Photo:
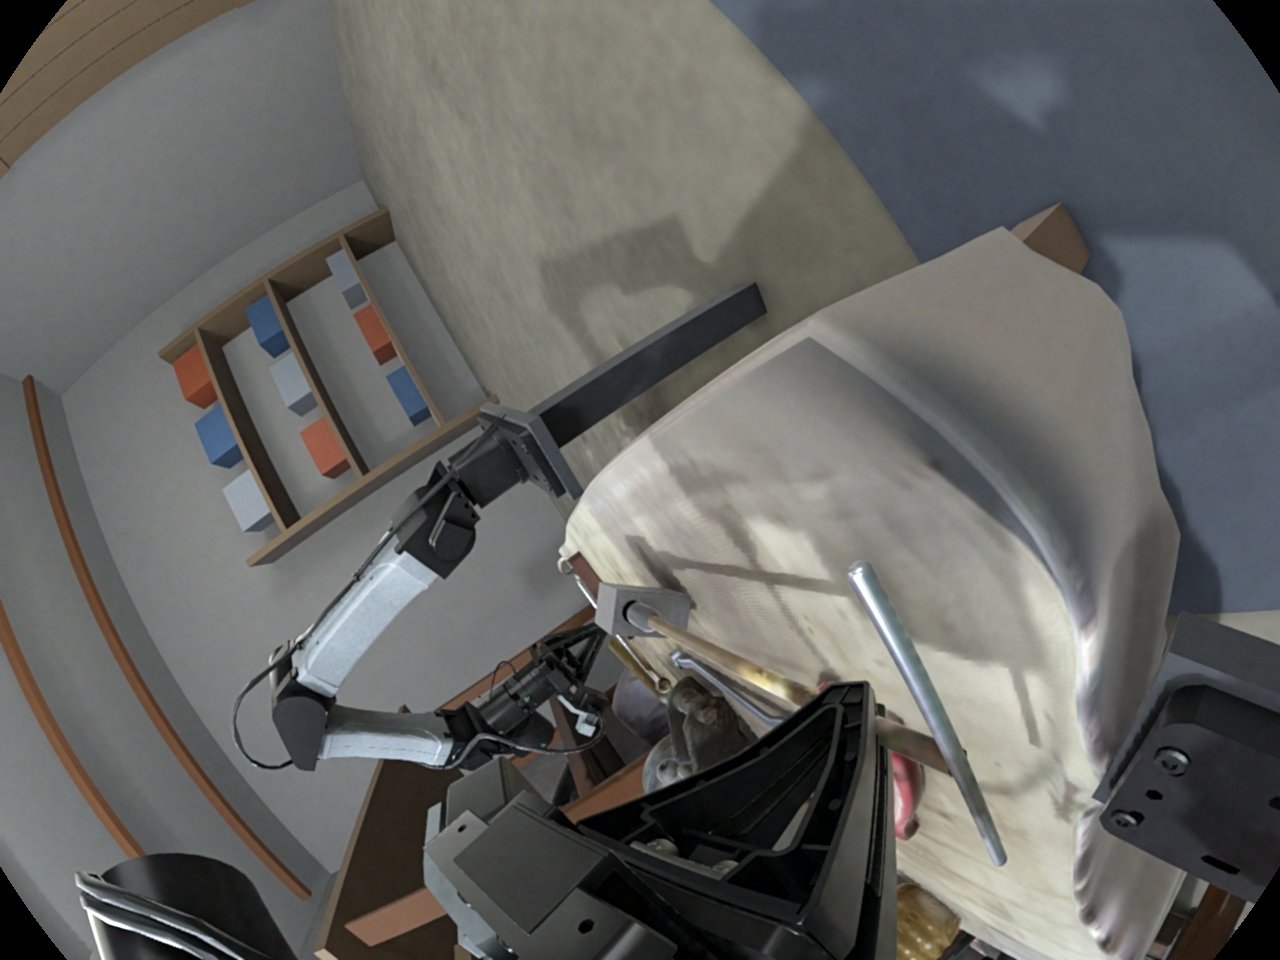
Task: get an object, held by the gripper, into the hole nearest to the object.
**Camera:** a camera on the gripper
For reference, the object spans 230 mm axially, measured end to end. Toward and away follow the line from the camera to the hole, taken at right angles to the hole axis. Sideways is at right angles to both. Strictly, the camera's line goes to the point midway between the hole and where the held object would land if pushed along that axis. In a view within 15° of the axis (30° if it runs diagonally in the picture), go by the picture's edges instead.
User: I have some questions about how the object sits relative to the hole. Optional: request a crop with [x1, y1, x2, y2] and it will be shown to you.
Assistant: [590, 560, 690, 660]
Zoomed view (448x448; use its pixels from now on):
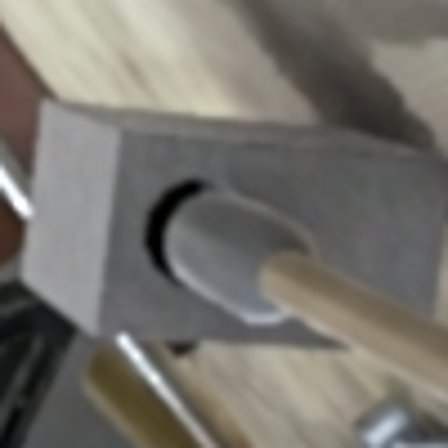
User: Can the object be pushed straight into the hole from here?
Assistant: Yes. It's lined up and straight, so push it straight in.
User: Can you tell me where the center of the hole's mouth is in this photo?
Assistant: (197, 232)
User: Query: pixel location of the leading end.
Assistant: (215, 240)
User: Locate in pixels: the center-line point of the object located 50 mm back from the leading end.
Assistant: (351, 312)
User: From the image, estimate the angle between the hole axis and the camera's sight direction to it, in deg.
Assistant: 19 deg
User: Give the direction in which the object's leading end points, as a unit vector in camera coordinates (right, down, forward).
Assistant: [-0.31, 0.08, 0.95]
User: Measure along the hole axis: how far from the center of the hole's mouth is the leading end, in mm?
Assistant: 8 mm
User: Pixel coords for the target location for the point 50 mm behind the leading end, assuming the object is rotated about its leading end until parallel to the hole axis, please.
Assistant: (347, 308)
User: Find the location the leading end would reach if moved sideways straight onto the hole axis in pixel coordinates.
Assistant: (215, 242)
